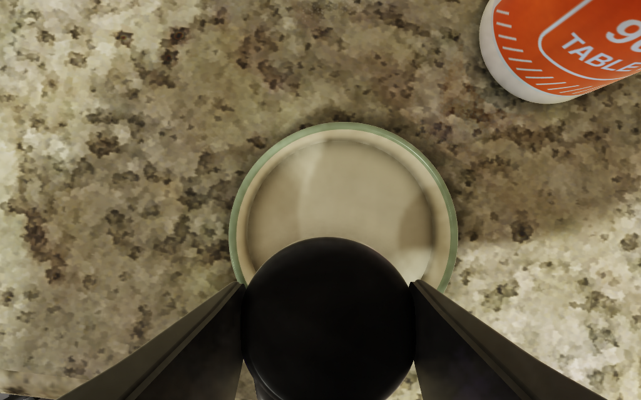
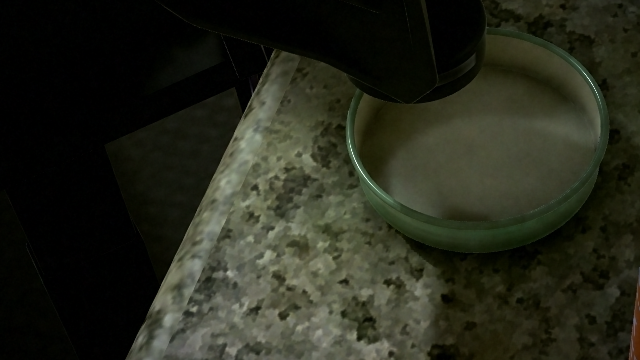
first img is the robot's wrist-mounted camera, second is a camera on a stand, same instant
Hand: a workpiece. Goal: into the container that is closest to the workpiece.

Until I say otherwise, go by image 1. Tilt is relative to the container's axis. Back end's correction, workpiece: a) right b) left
a

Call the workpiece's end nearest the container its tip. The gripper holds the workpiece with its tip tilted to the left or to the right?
The tip is tilted to the right.

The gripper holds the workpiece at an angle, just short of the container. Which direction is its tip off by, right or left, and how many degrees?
Right, 3.7 degrees

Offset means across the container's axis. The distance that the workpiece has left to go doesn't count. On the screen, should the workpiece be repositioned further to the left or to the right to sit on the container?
It should be repositioned further to the right.

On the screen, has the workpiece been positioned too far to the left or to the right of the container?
It has been positioned too far to the left.

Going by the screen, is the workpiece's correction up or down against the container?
The correction is up on the screen.
